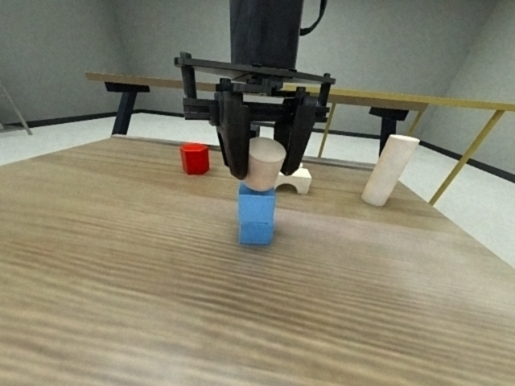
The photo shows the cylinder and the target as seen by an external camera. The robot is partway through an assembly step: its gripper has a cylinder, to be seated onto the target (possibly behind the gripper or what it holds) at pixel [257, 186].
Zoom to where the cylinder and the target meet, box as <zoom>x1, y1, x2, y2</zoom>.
<zoom>210, 120, 310, 220</zoom>
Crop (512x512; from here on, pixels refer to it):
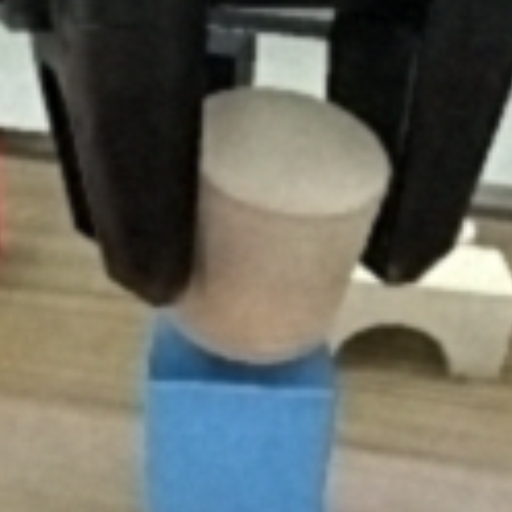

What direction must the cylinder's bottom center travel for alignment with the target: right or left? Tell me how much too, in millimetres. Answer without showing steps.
0.3 mm left

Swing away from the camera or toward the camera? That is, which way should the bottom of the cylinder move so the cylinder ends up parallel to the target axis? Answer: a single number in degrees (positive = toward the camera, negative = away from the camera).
17

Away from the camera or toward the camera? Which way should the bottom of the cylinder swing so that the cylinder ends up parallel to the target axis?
Toward
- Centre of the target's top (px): (241, 338)
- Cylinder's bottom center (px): (247, 297)
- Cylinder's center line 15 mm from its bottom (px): (266, 225)
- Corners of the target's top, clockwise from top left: (158, 294), (324, 305), (340, 391), (143, 378)
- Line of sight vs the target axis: 61 degrees
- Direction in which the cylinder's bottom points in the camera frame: [-0.18, 0.64, 0.75]
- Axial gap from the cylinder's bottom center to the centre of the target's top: 7.6 mm
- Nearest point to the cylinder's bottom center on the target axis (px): (245, 297)
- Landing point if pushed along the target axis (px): (243, 338)
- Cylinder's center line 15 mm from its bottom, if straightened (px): (255, 209)
